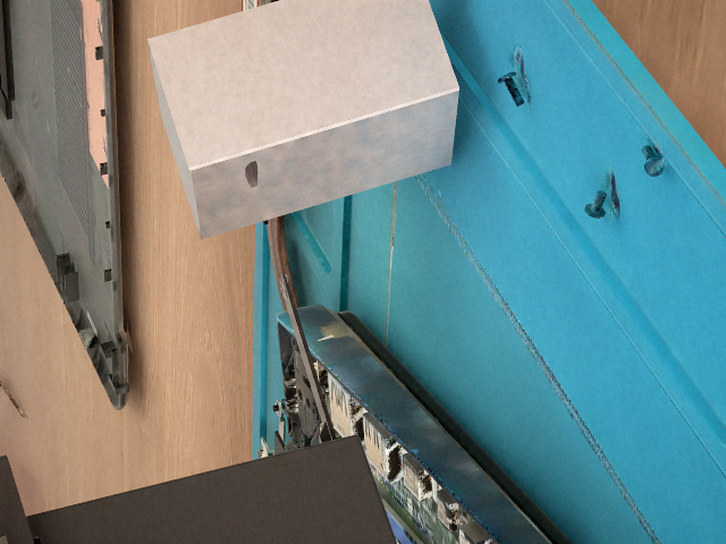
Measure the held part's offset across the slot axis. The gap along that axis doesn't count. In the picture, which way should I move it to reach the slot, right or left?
right

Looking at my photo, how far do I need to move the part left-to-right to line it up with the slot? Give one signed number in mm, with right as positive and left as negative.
+1 mm

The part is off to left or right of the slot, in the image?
Left

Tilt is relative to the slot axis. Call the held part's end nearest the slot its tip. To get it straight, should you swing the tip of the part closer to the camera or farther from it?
closer

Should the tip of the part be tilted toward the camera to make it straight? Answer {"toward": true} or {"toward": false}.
{"toward": true}

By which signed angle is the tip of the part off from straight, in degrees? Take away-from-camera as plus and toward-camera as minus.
+4.8°

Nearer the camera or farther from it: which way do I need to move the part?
Farther from it.

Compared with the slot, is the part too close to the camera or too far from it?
Too close
